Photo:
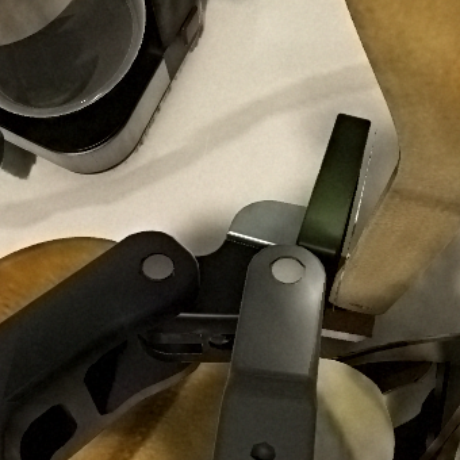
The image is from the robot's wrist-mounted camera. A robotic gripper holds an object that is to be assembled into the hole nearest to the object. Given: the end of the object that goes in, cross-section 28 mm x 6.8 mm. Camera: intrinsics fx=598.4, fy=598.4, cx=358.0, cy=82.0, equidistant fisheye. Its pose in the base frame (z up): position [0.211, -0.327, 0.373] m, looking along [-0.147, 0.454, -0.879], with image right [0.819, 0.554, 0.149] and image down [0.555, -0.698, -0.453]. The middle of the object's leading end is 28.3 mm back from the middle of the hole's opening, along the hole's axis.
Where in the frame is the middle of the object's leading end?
(354, 305)

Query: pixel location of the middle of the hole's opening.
(326, 297)

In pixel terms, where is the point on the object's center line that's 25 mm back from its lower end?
(359, 296)

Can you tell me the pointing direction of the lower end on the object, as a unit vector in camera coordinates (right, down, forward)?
[-0.10, 0.50, 0.86]

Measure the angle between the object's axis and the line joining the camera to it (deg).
11

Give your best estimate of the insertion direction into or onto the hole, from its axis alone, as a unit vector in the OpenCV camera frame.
[-0.15, 0.45, 0.88]

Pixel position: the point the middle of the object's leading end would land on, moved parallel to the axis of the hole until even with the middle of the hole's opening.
(346, 310)

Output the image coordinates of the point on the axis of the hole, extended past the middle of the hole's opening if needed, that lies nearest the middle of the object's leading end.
(332, 291)

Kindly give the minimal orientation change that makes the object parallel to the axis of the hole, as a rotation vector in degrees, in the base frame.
[1, 4, 0]

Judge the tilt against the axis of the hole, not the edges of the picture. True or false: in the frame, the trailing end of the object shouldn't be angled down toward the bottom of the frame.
False

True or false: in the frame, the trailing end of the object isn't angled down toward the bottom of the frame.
True

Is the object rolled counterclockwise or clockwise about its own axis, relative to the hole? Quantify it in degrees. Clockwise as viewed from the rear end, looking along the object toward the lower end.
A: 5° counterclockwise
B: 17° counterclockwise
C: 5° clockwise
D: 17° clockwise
C

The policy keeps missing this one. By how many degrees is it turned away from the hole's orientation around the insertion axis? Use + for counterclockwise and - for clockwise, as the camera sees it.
-5°

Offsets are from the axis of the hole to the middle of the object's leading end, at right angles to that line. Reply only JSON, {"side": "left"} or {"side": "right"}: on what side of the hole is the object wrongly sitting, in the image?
{"side": "right"}

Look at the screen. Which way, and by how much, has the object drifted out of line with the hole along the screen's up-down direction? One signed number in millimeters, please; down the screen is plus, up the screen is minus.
+6.6 mm

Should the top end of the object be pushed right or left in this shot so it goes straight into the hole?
Right.

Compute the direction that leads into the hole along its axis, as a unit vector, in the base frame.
[0.00, 0.00, -1.00]
